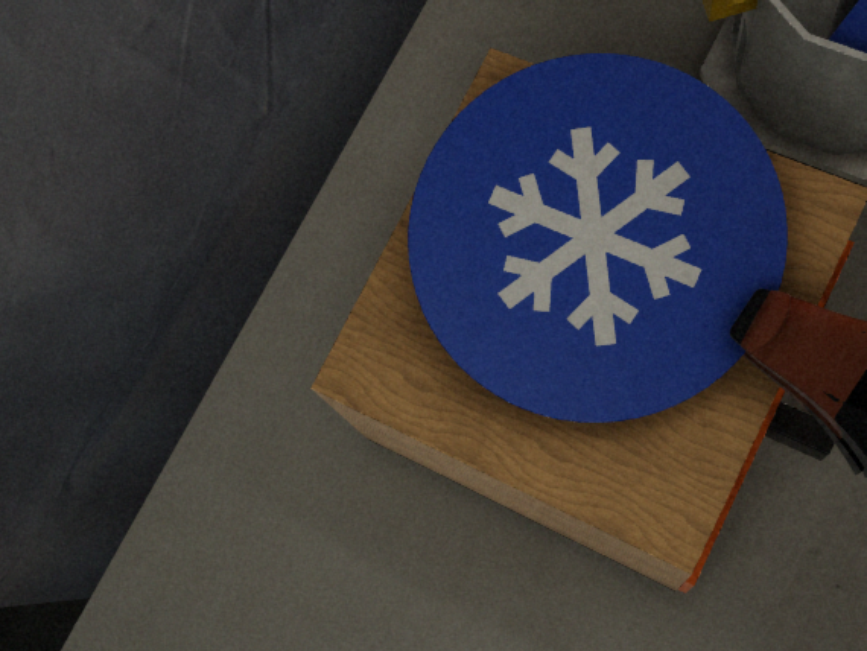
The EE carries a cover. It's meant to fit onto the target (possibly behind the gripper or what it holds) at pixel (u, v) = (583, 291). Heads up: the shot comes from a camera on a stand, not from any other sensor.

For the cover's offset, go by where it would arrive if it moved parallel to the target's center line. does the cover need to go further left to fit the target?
yes
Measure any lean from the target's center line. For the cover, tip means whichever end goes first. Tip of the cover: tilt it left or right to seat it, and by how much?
Right by 2.5°
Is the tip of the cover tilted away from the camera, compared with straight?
Yes
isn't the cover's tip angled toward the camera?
no
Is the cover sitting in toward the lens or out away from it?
out
